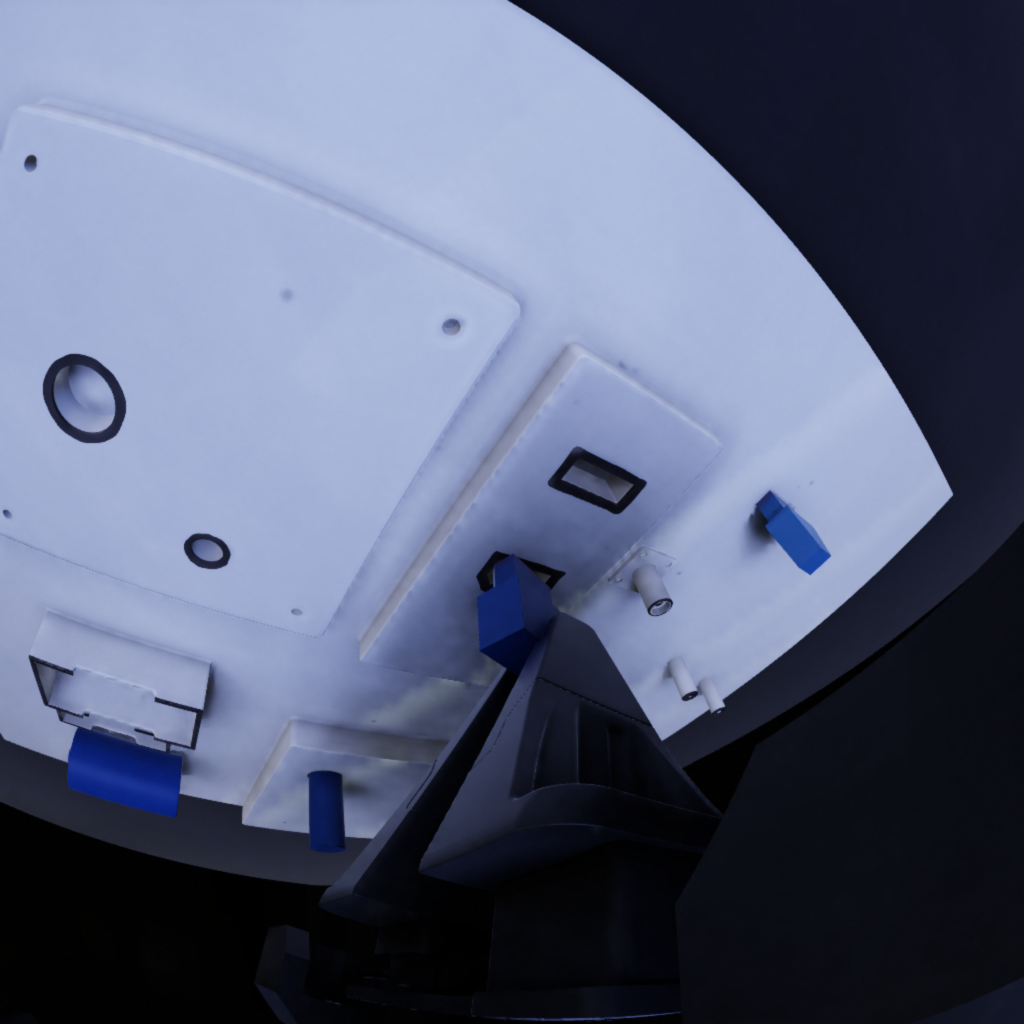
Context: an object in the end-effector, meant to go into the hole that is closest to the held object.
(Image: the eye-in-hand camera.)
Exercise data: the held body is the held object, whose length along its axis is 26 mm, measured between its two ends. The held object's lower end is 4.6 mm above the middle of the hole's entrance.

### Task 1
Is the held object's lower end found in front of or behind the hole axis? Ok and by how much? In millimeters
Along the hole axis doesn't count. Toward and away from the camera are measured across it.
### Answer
in front, 6.1 mm
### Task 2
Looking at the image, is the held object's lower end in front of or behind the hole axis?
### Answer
in front
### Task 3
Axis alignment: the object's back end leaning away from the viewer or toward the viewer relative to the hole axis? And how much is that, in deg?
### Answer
toward, 4°
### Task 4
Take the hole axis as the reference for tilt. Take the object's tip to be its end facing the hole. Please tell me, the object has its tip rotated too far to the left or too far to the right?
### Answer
Too far to the right.
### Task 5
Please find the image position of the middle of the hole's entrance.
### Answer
x=517, y=579
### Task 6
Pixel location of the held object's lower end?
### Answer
x=519, y=578
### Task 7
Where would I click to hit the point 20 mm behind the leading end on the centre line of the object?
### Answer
x=527, y=638
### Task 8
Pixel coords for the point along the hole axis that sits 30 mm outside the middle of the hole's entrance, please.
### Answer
x=541, y=672
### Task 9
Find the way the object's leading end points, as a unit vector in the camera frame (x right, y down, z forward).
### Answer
[-0.08, -0.63, 0.78]
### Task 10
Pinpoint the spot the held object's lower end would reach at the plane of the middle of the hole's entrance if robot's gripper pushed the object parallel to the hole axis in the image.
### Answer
x=516, y=565
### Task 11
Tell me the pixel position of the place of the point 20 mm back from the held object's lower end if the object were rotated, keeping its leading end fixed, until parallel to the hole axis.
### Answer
x=536, y=640
